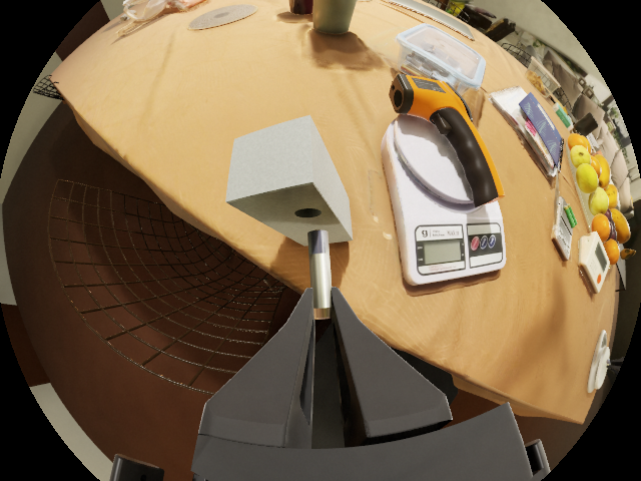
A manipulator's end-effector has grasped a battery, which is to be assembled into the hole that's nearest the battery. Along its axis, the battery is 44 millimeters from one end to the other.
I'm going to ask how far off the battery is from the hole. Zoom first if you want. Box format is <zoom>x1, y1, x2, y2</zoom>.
<zoom>250, 180, 380, 310</zoom>
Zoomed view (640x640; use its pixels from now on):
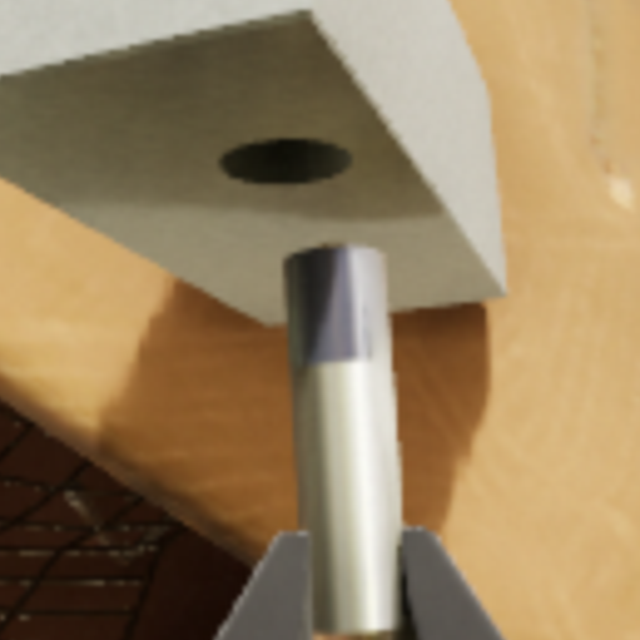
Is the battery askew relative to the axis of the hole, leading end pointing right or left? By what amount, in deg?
1 degree left
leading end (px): (332, 245)
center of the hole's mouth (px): (285, 162)
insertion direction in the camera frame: [-0.05, -0.97, 0.24]
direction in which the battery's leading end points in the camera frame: [-0.06, -0.98, 0.20]
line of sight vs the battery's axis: 76 degrees
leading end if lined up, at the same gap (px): (289, 253)
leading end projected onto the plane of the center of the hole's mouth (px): (327, 153)
